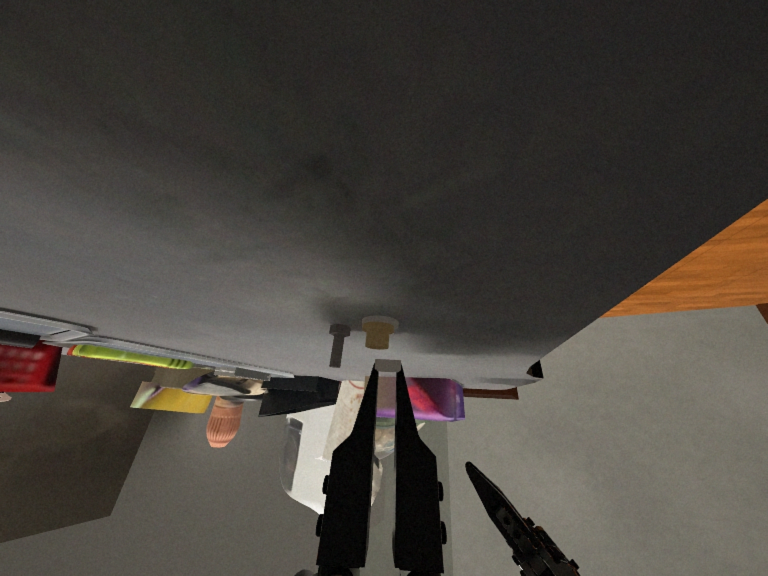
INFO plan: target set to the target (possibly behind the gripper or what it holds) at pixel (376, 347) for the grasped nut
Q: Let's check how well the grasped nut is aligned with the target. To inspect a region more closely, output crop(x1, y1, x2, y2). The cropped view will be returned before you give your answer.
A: crop(350, 320, 450, 420)
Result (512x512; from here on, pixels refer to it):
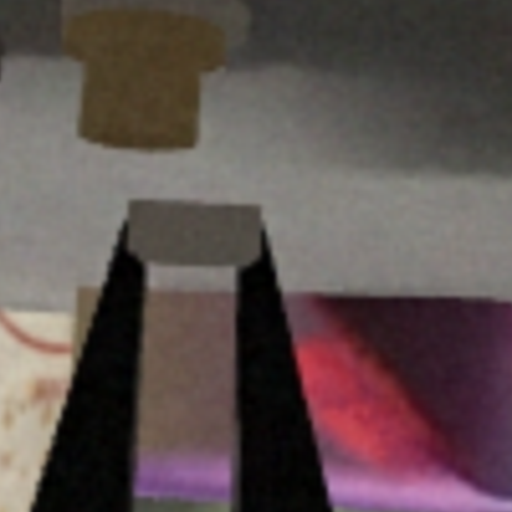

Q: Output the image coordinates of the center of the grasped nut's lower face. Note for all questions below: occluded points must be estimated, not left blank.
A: [195, 203]

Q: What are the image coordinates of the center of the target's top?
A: [137, 139]

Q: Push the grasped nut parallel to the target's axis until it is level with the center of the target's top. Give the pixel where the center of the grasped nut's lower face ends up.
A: [197, 162]

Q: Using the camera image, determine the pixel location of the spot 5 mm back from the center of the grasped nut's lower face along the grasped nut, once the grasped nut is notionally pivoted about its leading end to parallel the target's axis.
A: [191, 263]

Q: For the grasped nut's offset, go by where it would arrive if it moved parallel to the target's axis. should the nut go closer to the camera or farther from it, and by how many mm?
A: closer to the camera, 8 mm

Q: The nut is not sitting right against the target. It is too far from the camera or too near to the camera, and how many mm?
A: Too far from the camera, by 8 mm.

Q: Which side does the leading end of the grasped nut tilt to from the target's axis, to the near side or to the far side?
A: near side

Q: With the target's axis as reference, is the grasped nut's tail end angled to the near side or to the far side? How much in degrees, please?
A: far side, 8 degrees

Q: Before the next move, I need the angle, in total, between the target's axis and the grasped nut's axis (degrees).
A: 8 degrees
